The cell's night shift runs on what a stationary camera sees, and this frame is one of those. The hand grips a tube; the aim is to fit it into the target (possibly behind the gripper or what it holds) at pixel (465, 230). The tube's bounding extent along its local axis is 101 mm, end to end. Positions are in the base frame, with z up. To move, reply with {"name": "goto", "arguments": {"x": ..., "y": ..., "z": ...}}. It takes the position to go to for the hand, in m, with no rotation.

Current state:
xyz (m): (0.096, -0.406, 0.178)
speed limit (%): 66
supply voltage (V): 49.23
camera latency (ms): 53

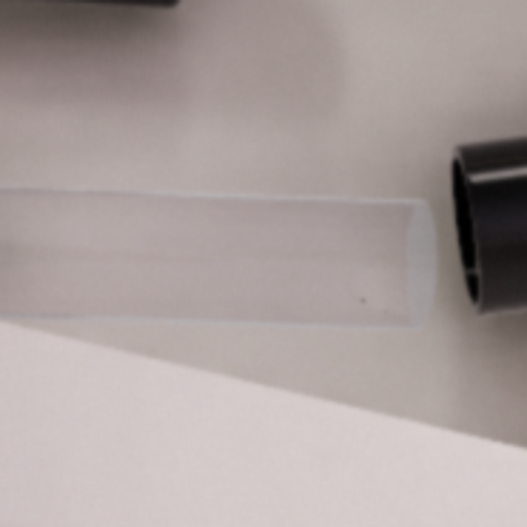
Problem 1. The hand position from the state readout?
(0.096, -0.406, 0.178)
